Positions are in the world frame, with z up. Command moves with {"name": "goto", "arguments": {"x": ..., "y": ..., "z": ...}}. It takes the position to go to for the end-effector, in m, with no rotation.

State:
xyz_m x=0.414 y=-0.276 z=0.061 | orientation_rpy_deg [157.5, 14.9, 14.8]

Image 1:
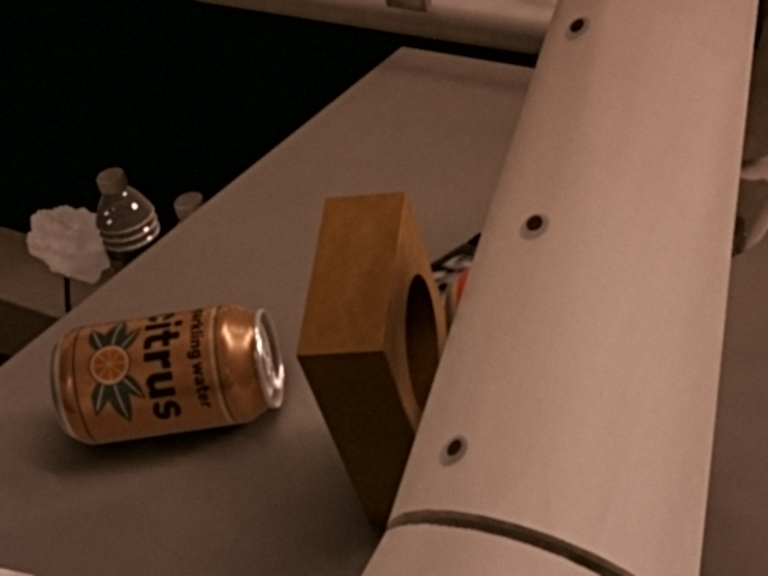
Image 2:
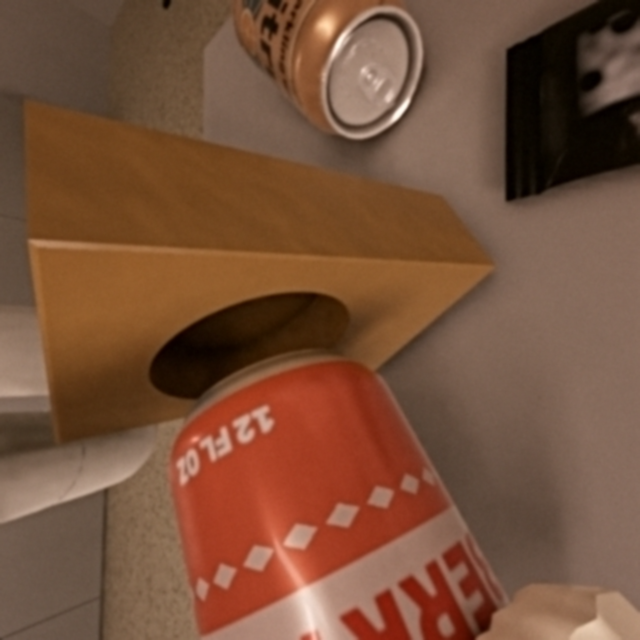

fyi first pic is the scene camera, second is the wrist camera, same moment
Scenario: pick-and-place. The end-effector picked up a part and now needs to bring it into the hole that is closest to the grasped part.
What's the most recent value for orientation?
[157.5, 14.9, 14.8]
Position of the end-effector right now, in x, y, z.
x=0.414 y=-0.276 z=0.061
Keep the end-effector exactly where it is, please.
{"name": "goto", "arguments": {"x": 0.414, "y": -0.276, "z": 0.061}}
